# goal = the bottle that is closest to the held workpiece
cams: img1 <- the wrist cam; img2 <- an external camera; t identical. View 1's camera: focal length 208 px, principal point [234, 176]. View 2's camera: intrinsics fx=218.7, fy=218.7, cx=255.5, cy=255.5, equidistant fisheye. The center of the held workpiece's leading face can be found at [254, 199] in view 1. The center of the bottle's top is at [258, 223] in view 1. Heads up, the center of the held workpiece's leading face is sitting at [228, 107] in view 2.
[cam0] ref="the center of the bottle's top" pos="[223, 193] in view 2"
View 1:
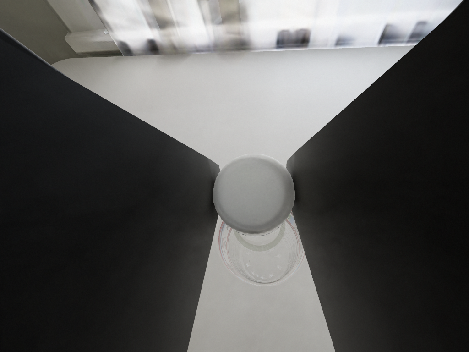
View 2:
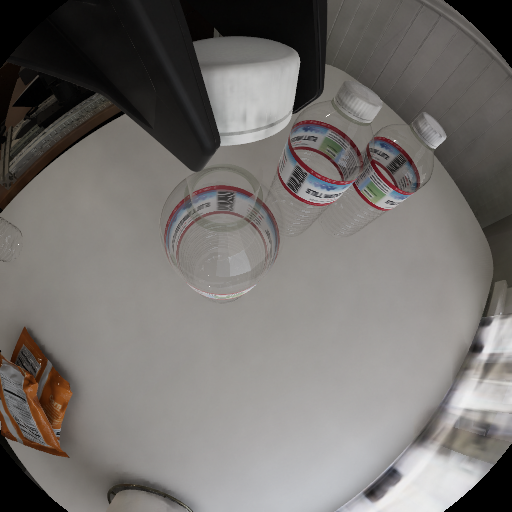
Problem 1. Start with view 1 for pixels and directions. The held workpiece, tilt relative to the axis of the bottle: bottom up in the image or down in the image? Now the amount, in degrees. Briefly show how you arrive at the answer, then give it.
Bottom at [254, 199]
10 mm back along its center line: [253, 193]
If it were straight, that would be at [253, 189]
The difference has a component of 3.8 px down in the image
At about 2.62 px/mm, that's 3.8 / 2.62 = 1.5 mm
Its back end leans asin(1.5 / 10) = 9° that way, so its bottom points up in the image
So: up, 9°
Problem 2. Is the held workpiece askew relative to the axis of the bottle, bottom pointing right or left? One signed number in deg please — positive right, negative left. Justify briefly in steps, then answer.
Bottom at [254, 199]
10 mm back along its center line: [253, 193]
If it were straight, that would be at [253, 189]
The difference has a component of 0.2 px right
At about 2.82 px/mm, that's 0.2 / 2.82 = 0.1 mm
Its back end leans asin(0.1 / 10) = 1° that way, so its bottom points left
So: -1
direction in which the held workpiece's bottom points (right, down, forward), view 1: [0.13, 0.31, 0.94]
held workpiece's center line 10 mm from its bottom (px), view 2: [226, 68]
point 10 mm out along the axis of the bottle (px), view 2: [224, 177]
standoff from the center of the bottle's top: 38.4 mm
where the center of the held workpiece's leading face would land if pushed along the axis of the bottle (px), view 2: [224, 193]
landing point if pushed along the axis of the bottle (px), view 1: [258, 223]
